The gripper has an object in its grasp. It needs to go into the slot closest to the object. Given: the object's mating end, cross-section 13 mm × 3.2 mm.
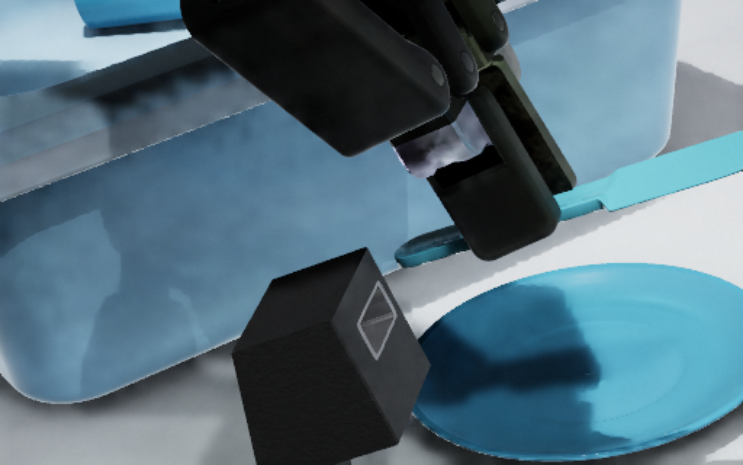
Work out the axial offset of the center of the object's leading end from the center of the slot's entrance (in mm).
7.5 mm
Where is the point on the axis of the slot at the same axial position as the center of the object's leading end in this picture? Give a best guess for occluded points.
(405, 310)
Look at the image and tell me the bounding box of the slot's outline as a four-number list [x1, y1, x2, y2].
[359, 285, 394, 356]
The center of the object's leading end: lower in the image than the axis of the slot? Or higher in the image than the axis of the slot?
Higher
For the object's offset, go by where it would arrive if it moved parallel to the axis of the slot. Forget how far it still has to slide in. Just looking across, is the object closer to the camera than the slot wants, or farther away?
farther away
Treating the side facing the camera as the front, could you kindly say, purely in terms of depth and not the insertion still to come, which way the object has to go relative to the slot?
Toward the front
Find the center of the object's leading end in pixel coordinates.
(397, 257)
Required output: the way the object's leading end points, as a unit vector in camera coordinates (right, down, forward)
[-0.87, 0.27, 0.40]
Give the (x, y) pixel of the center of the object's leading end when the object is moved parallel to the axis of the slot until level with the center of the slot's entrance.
(369, 266)
